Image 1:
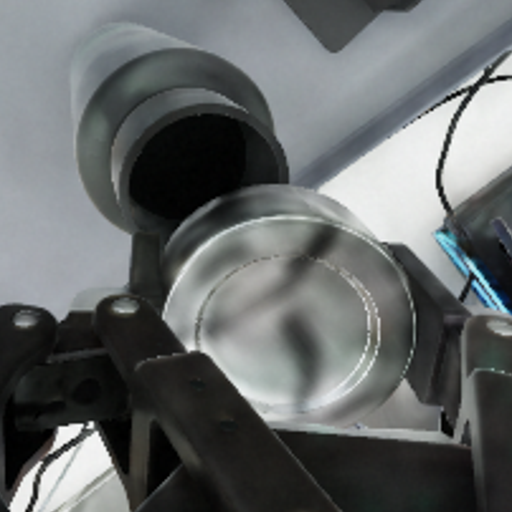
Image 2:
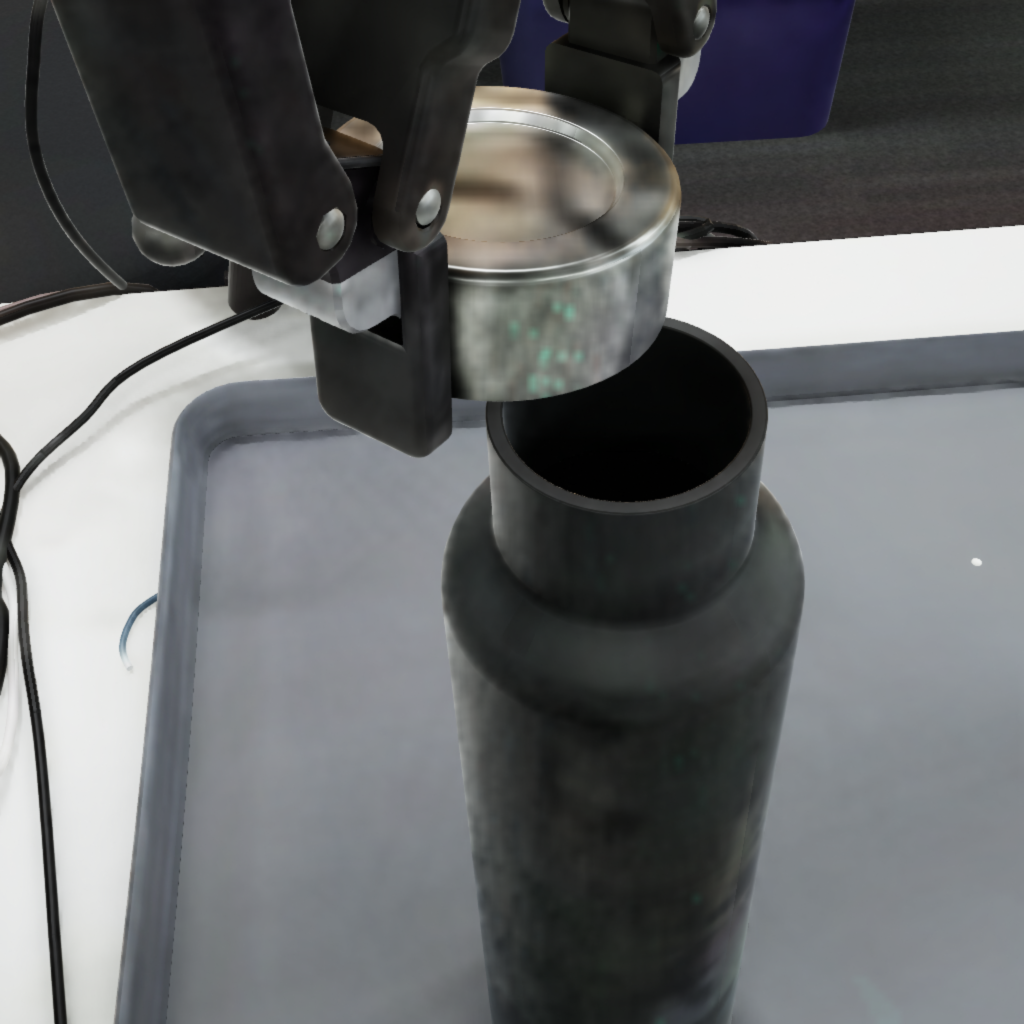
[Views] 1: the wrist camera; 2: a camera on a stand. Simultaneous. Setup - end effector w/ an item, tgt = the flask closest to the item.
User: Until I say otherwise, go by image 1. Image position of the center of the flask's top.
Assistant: (204, 189)
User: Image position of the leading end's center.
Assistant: (267, 290)
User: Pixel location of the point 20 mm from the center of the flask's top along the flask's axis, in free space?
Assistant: (222, 212)
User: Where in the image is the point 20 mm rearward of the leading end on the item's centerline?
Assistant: (283, 331)
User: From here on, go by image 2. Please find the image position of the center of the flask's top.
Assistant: (626, 407)
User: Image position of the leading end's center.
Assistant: (491, 293)
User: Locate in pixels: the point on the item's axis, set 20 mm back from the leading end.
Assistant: (495, 186)
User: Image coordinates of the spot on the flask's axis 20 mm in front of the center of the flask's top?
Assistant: (628, 322)
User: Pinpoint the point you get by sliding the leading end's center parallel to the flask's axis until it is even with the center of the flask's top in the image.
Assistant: (498, 405)
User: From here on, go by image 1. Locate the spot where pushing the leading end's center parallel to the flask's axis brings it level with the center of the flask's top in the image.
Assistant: (239, 250)
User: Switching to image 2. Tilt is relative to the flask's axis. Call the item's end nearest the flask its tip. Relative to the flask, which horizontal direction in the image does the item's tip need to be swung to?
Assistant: Right
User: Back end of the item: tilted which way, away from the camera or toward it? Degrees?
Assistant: Away from the camera, 6.9°
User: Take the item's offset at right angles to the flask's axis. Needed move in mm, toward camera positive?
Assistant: 1.2 mm
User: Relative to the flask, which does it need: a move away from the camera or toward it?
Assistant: toward
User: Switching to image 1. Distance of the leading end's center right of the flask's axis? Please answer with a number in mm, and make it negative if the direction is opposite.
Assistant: 11.3
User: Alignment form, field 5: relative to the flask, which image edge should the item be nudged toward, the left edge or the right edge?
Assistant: Left edge
